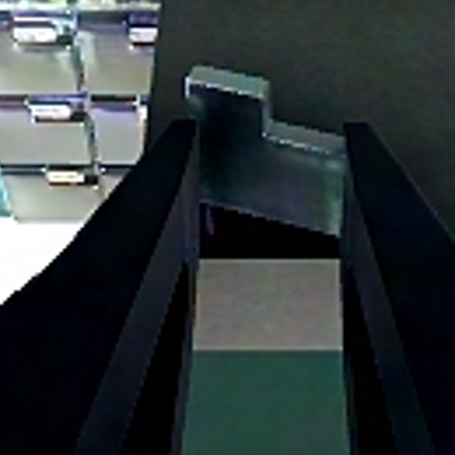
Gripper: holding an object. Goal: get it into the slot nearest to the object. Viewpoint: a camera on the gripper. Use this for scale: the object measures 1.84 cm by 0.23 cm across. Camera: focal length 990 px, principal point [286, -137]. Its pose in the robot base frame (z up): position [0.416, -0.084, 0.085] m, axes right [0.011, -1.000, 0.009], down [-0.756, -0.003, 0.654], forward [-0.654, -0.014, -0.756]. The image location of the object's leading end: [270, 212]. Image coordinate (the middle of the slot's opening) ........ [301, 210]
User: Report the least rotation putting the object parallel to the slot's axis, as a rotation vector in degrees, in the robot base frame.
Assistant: [0, -8, 0]

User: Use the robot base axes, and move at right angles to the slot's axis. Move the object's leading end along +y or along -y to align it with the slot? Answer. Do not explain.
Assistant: -y

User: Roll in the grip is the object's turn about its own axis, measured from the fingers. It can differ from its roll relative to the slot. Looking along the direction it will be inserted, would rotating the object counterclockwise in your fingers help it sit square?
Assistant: Yes

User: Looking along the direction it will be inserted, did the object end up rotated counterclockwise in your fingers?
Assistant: No

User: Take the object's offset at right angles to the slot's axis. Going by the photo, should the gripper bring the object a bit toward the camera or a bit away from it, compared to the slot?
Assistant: A bit away from the camera, 2.5 mm.

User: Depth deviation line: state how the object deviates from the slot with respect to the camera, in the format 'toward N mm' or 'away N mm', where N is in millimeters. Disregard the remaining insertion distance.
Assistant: toward 2.5 mm

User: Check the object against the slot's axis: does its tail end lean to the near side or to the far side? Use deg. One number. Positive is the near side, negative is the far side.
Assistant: -8

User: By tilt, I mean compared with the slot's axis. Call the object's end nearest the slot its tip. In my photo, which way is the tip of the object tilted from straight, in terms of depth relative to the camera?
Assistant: Toward the camera

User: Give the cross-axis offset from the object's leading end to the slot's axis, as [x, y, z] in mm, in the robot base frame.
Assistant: [0.0, -3.7, -2.4]

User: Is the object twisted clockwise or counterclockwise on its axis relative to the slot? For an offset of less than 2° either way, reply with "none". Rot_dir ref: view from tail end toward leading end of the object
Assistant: clockwise

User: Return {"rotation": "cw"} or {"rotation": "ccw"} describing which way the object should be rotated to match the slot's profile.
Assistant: {"rotation": "ccw"}

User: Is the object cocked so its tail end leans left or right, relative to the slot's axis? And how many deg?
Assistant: 0°

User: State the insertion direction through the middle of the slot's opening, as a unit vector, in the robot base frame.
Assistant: [-1.00, 0.00, 0.00]

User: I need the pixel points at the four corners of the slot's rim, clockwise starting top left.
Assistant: [209, 185], [392, 185], [397, 235], [206, 235]

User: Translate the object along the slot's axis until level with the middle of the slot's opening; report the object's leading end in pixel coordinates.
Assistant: [270, 228]

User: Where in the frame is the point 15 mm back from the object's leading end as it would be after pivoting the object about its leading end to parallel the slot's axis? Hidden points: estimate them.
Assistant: [270, 138]

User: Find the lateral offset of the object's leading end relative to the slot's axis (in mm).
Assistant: 4.4
